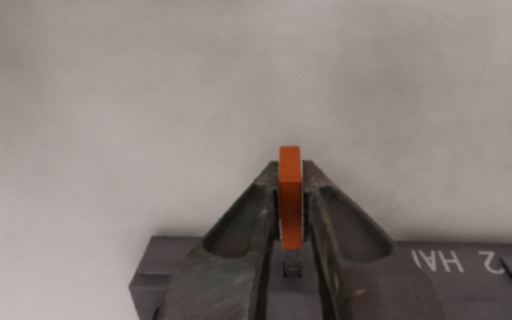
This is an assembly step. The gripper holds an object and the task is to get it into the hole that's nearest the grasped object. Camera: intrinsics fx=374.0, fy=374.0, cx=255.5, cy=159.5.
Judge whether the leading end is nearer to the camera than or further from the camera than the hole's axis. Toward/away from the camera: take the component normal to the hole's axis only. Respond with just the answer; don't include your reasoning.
Nearer
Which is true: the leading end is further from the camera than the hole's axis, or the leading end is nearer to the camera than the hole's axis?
Nearer
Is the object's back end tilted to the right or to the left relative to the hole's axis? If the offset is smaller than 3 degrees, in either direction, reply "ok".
ok
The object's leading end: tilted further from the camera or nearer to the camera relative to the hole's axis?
Further
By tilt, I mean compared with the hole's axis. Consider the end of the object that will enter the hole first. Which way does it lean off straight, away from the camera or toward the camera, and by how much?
Away from the camera, 8°
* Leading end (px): [292, 270]
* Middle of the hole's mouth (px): [292, 269]
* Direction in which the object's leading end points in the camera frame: [0.08, 0.77, 0.63]
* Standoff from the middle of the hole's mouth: 3.7 mm
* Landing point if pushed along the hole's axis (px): [292, 276]
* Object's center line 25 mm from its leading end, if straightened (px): [292, 229]
